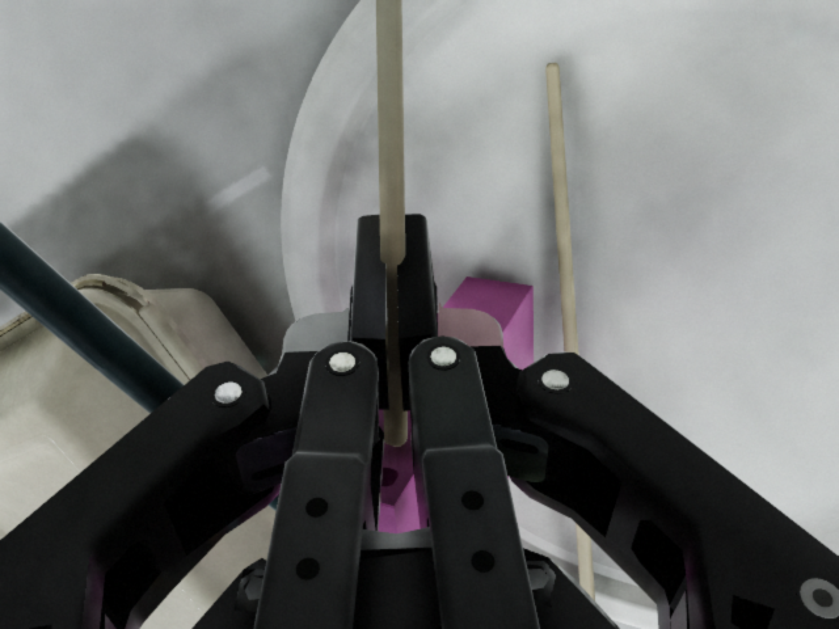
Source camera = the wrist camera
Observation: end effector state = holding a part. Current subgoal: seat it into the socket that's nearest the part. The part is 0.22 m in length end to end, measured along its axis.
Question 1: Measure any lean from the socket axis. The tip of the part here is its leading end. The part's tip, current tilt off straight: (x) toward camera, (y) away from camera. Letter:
x
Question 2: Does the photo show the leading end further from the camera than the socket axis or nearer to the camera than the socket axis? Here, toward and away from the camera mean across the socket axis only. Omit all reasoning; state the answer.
further
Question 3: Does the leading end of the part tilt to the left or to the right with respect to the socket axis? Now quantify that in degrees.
6 degrees left
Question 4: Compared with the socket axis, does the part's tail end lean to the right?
yes
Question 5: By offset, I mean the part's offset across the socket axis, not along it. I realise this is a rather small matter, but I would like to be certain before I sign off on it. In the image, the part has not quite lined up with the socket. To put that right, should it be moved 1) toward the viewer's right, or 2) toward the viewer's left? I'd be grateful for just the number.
2
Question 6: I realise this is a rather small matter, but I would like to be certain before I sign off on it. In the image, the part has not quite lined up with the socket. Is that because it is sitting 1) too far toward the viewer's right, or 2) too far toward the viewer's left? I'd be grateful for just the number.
1
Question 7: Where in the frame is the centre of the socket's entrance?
(384, 476)
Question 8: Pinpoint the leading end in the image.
(395, 442)
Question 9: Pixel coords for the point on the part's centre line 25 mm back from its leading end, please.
(394, 335)
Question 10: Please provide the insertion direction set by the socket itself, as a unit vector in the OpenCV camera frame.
[0.08, 0.85, 0.52]
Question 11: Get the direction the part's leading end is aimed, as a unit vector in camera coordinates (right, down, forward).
[0.00, 0.94, 0.35]
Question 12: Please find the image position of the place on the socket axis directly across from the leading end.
(384, 472)
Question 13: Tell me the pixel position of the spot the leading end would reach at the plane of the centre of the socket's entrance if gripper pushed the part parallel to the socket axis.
(396, 446)
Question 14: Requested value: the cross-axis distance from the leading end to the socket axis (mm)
9.7
